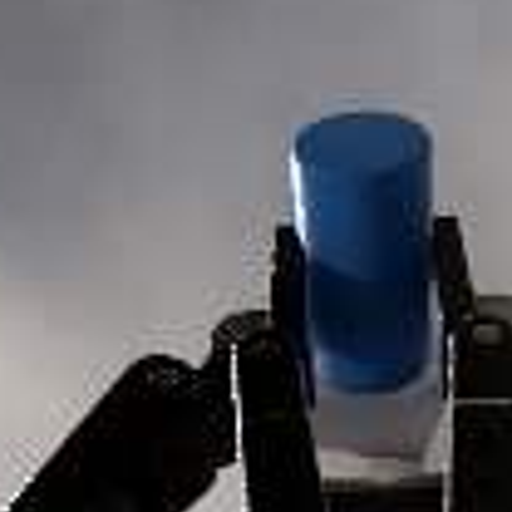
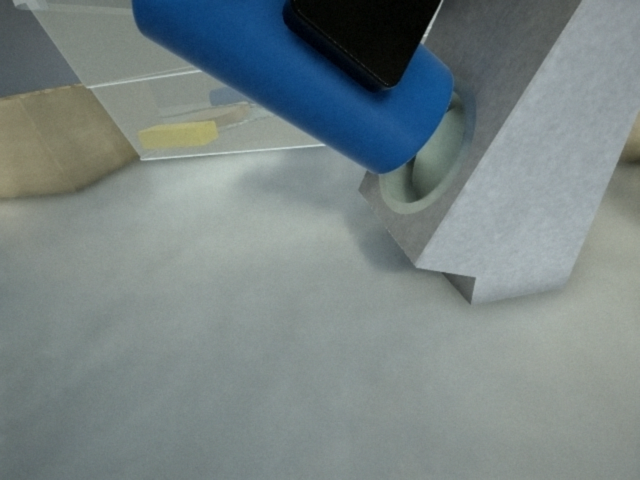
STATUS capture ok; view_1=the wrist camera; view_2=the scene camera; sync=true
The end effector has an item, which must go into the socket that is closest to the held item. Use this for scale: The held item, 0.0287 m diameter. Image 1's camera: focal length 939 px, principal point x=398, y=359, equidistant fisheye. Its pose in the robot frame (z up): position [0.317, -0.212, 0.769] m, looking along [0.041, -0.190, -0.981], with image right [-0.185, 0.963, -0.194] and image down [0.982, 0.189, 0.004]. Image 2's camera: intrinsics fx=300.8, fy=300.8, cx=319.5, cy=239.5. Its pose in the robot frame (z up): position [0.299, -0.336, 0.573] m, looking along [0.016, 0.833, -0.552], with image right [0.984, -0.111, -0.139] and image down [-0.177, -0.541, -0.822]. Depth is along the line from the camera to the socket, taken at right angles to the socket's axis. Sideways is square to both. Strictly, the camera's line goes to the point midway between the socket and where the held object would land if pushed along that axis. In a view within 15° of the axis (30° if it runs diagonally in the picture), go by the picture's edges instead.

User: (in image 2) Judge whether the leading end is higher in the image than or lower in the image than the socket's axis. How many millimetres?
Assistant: higher, 4.3 mm
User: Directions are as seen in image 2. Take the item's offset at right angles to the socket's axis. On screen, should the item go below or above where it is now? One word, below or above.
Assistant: below
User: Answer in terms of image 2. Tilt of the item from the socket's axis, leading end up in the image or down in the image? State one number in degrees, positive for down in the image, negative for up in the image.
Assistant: +12
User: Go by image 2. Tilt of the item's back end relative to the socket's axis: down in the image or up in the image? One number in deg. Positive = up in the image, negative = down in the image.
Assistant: +12
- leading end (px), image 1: x=372, y=356
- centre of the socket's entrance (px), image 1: x=374, y=368
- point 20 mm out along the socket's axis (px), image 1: x=369, y=294
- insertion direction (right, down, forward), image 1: [0.05, 0.88, 0.47]
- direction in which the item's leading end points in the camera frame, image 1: [0.02, 0.76, 0.65]
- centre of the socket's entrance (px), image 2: x=417, y=147
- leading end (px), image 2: x=405, y=123
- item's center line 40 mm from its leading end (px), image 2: x=259, y=17
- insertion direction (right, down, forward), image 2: [0.91, 0.16, 0.37]
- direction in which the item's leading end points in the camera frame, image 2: [0.84, 0.37, 0.40]
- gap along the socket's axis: 5.7 mm
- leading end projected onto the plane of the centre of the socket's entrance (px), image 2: x=423, y=130
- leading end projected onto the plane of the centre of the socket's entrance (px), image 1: x=374, y=377
